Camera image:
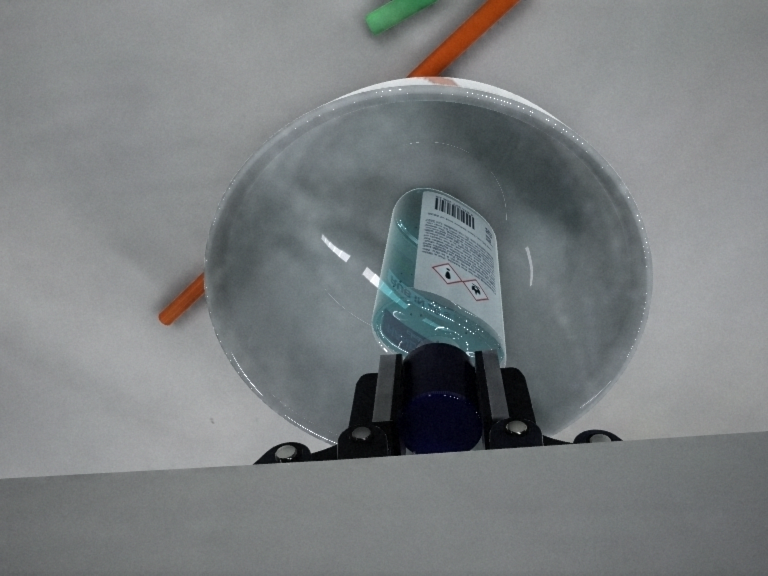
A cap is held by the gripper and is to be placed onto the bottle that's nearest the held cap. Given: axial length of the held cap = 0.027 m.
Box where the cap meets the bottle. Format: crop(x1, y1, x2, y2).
crop(350, 260, 570, 480)
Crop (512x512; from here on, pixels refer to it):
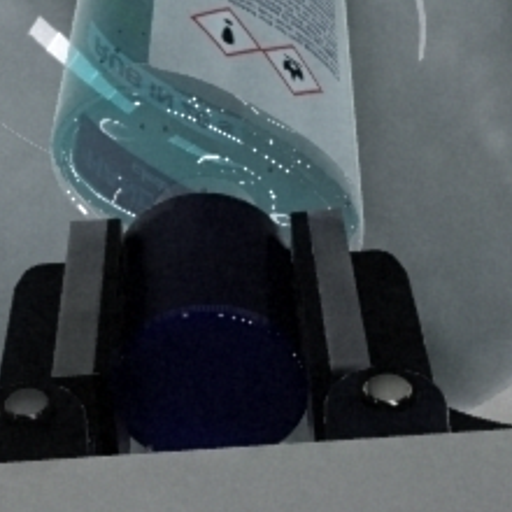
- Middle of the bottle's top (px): (207, 219)
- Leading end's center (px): (203, 265)
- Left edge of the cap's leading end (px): (115, 263)
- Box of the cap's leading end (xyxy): [115, 190, 291, 335]
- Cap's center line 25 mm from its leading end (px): (209, 385)
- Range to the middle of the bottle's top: 21.8 cm
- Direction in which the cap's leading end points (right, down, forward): [0.04, -0.47, 0.88]
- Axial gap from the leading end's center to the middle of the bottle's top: 11.9 mm
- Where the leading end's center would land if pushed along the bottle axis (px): (205, 209)
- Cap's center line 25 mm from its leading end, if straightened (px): (197, 401)

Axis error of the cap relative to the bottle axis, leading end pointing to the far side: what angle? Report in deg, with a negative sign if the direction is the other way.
6.0

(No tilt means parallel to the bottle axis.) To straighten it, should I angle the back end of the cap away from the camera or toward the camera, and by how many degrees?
Away from the camera, 6.0 degrees

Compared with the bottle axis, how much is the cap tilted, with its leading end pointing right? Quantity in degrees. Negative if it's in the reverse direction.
-3.1

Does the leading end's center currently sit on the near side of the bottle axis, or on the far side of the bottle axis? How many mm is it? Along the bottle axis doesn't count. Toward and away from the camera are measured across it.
Near side, 1.8 mm

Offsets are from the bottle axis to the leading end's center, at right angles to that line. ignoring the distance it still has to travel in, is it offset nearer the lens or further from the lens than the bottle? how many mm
nearer the lens, 1.8 mm
